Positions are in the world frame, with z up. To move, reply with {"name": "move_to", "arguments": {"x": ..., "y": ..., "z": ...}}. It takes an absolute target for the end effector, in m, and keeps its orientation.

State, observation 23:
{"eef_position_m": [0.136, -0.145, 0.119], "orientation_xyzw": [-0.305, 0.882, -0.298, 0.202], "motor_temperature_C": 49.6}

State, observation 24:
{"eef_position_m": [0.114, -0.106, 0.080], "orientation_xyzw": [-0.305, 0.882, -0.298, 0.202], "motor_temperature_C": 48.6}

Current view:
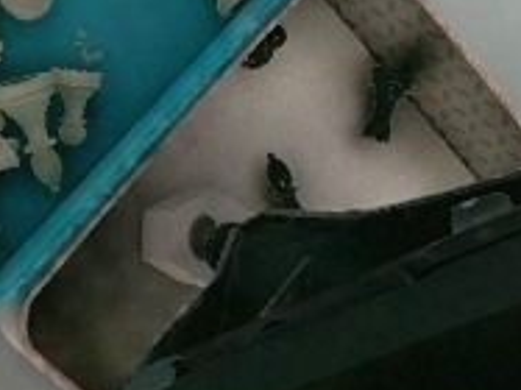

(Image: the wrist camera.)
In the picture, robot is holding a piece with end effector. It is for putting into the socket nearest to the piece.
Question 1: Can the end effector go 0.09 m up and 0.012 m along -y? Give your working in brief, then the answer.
Now at [0.114, -0.106, 0.080]
Move by [0.000, -0.012, 0.090]
x: 0.114 + 0.000 = 0.114
y: -0.106 - 0.012 = -0.118
z: 0.080 + 0.090 = 0.170
Answer: {"name": "move_to", "arguments": {"x": 0.114, "y": -0.118, "z": 0.170}}

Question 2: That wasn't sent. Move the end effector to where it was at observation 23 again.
{"name": "move_to", "arguments": {"x": 0.136, "y": -0.145, "z": 0.119}}

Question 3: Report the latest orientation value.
[-0.305, 0.882, -0.298, 0.202]
